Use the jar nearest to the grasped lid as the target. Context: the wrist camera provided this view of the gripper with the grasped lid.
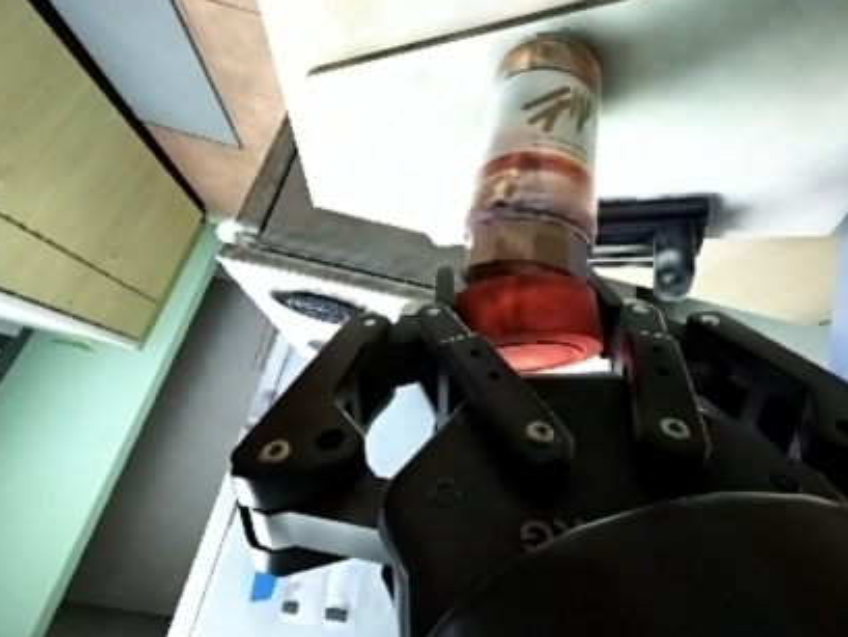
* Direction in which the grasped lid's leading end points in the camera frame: [-0.03, -0.87, 0.48]
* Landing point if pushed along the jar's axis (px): (521, 288)

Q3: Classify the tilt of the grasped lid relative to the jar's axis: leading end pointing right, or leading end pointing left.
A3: Left

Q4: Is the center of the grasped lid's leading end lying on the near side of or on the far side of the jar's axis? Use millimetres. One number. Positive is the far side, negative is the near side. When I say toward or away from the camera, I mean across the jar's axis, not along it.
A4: 1.3
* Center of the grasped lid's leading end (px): (520, 305)
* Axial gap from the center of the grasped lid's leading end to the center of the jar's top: 6.9 mm

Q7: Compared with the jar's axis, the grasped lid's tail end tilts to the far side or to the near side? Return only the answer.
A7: Near side

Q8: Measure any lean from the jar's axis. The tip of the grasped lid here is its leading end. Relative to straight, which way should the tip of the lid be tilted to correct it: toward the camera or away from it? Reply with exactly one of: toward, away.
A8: toward
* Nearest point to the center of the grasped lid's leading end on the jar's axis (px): (520, 304)
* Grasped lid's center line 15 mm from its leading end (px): (524, 343)
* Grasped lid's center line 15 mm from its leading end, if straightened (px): (515, 343)
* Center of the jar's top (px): (522, 287)
